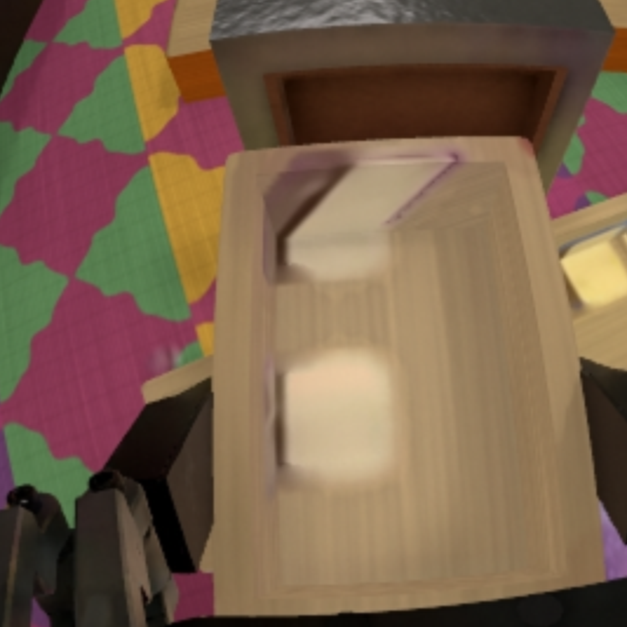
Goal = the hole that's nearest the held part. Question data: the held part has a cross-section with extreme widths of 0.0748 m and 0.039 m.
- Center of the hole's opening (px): (416, 119)
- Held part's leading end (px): (379, 185)
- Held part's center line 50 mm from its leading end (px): (393, 362)
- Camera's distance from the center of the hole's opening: 17.3 cm
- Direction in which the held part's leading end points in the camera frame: [-0.05, -0.95, 0.32]
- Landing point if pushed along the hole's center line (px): (373, 111)

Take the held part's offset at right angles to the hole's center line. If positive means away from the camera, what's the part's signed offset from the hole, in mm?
-6 mm

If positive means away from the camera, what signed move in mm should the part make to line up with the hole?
+6 mm

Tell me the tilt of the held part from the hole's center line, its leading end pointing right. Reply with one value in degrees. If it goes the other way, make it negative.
0

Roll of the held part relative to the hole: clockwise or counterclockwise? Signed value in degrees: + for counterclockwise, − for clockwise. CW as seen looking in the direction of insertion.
0
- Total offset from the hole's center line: 14 mm
